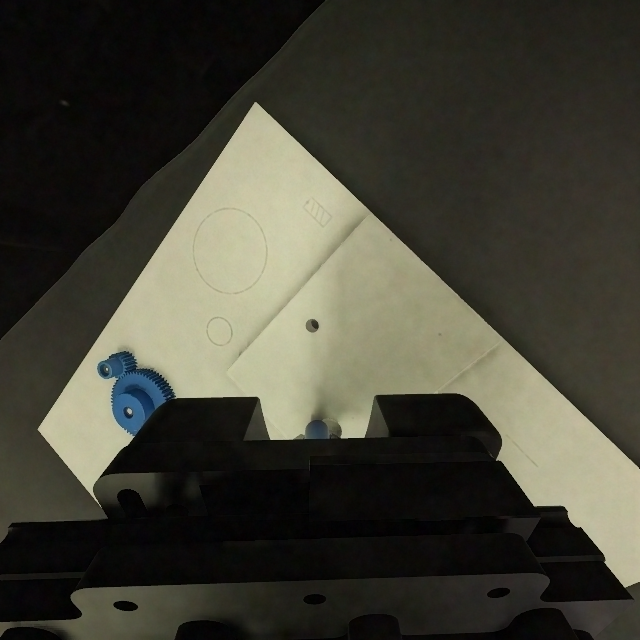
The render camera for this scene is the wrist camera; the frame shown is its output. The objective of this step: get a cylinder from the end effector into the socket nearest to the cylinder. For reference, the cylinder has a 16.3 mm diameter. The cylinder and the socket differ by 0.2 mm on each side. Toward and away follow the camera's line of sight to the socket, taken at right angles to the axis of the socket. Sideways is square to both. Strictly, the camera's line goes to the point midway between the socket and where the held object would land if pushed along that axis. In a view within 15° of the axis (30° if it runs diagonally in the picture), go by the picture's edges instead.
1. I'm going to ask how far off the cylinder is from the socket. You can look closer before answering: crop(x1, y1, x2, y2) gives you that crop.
crop(280, 380, 380, 480)
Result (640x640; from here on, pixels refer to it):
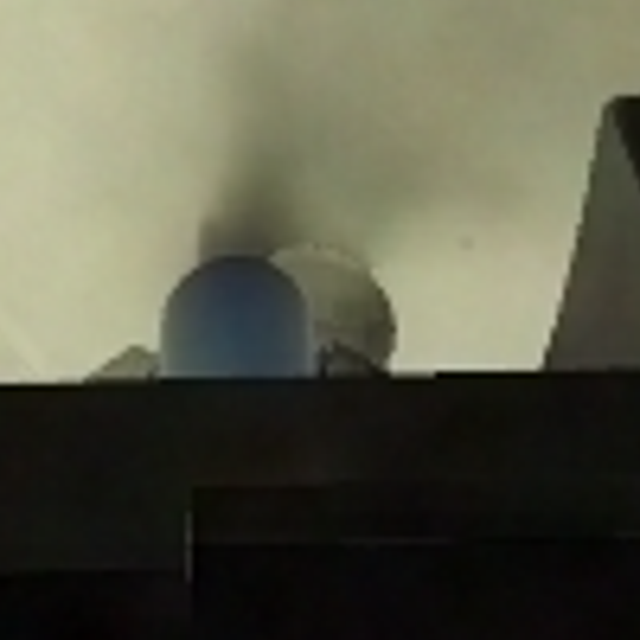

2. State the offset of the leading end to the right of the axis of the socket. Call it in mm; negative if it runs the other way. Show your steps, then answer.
Leading end at [236, 329], socket at [317, 321]
Gap along the axis ≈ 3.6 mm
Pushed straight in, it lands at [244, 311]
Its miss has a component of 71.2 px to the left
Scale that way ≈ 9.42 px/mm
Offset = 71.2 / 9.42 = 7.6 mm
So: -7.6

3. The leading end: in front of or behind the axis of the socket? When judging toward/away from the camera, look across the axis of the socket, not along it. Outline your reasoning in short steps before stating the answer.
Leading end at [236, 329], socket at [317, 321]
Gap along the axis ≈ 3.6 mm
Pushed straight in, it lands at [244, 311]
Its miss has a component of 23.9 px away from the viewer
Scale that way ≈ 8.27 px/mm
Offset = 23.9 / 8.27 = 2.9 mm
So: behind

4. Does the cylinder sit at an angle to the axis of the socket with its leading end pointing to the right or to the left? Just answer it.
left

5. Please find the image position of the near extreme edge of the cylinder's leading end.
[262, 258]

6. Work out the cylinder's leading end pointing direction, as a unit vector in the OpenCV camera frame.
[-0.02, -0.01, 1.00]
